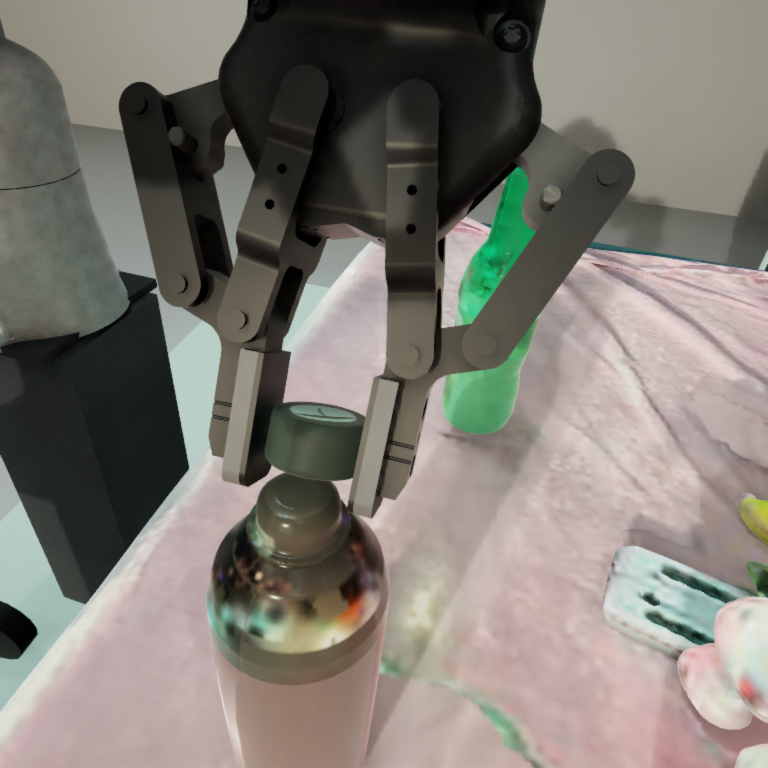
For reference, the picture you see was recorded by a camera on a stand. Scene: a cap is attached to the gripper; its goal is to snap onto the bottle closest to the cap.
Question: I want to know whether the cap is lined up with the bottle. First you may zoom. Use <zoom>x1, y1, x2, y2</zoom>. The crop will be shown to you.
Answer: <zoom>230, 380, 410, 560</zoom>
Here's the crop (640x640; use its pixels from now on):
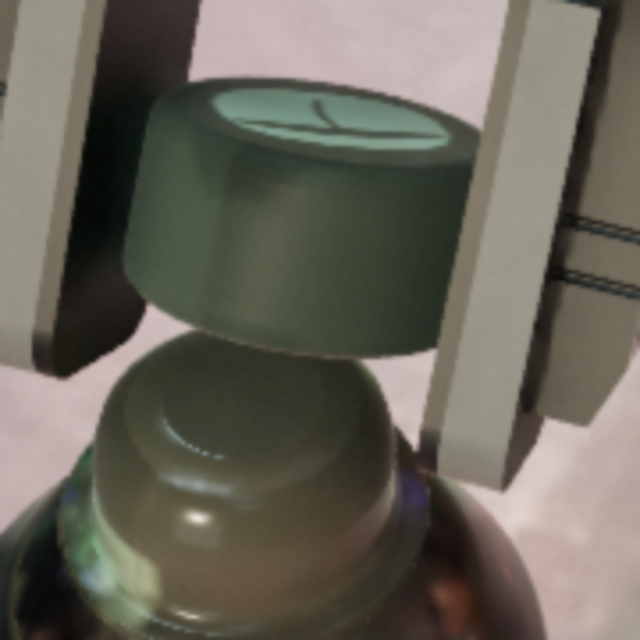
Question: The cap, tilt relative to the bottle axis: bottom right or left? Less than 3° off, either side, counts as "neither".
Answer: left
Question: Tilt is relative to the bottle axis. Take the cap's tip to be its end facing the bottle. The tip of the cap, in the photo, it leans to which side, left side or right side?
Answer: left
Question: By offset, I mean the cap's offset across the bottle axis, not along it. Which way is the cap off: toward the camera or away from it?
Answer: Toward the camera, 2 mm.
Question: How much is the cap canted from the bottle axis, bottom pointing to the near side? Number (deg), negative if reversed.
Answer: 25.7
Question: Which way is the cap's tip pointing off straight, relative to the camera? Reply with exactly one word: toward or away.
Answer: toward
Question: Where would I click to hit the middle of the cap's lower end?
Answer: [299, 298]
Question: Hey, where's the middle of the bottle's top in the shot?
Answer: [244, 396]
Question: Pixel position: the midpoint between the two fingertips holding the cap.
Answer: [282, 317]
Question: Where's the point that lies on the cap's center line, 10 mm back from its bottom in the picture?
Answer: [319, 180]
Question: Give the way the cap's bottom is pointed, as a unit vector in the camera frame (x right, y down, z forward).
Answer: [-0.18, 0.97, 0.17]
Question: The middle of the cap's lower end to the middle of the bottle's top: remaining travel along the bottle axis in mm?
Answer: 13 mm
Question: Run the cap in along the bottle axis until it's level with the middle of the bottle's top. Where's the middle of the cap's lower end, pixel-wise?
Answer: [300, 412]
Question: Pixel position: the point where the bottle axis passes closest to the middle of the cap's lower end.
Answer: [240, 282]
